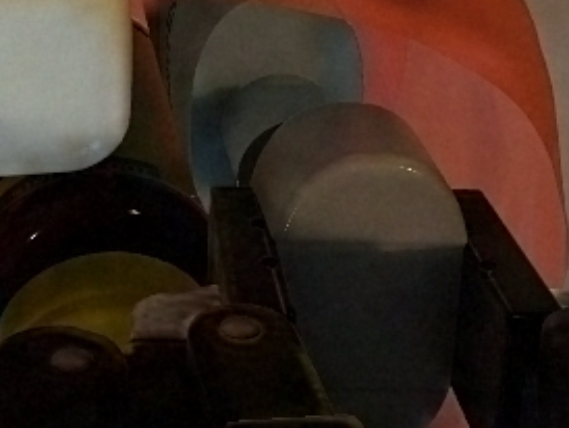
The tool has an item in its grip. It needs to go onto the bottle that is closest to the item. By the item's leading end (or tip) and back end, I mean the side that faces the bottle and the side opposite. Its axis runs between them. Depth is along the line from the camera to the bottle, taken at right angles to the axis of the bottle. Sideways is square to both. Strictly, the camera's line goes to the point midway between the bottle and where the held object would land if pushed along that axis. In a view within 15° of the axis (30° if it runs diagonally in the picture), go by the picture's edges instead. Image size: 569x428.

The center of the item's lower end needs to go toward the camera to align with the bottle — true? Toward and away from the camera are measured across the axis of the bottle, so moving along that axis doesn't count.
yes
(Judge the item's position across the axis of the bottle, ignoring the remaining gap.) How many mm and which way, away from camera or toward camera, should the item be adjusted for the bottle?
10.5 mm toward the camera.
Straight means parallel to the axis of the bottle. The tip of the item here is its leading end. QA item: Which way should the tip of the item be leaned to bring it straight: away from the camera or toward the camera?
The tip should be leaned 11° toward the camera.
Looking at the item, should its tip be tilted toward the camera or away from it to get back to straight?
toward
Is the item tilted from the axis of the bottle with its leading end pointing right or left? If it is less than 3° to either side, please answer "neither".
neither
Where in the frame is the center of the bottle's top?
[297, 171]
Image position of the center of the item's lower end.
[335, 246]
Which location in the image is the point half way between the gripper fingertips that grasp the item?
[338, 250]
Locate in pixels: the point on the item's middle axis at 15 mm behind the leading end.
[355, 296]
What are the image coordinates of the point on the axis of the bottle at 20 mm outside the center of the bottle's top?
[331, 253]
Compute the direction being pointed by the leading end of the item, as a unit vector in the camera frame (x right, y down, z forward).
[0.01, -0.29, 0.96]
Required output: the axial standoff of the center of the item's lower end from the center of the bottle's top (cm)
0.63 cm
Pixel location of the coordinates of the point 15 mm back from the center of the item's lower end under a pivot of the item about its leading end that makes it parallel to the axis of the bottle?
[364, 312]
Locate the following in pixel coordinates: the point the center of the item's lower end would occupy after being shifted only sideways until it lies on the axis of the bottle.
[307, 195]
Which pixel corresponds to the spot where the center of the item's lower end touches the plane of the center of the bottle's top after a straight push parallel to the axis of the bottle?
[324, 221]
